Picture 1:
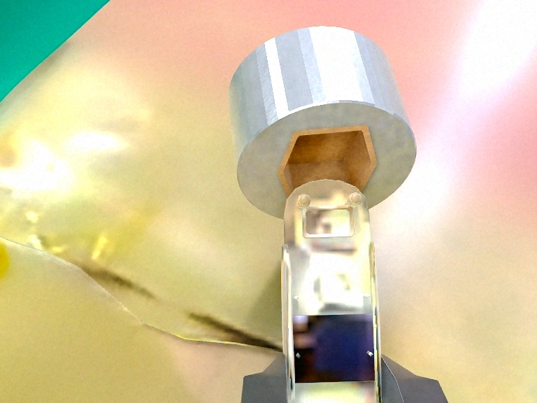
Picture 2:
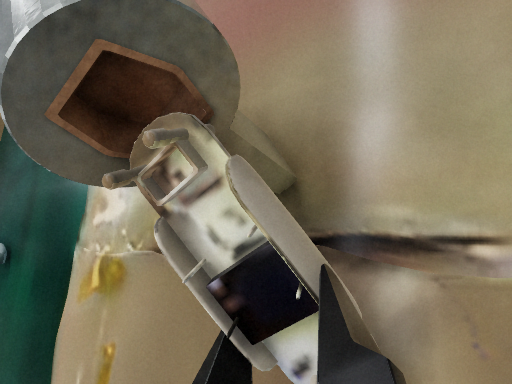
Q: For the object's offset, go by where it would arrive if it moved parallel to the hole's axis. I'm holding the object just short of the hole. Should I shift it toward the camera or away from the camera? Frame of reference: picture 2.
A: I should shift it toward the camera.
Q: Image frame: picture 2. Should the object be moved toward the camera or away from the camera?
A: toward the camera
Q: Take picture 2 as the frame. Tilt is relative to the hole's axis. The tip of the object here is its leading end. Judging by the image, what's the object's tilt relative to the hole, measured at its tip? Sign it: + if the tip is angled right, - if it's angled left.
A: -16°
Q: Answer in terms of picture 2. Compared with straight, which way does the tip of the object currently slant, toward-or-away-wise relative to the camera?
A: Toward the camera
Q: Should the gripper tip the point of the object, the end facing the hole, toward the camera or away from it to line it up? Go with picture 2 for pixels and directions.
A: Away from it
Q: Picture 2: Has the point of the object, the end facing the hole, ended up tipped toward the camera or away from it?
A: Toward the camera
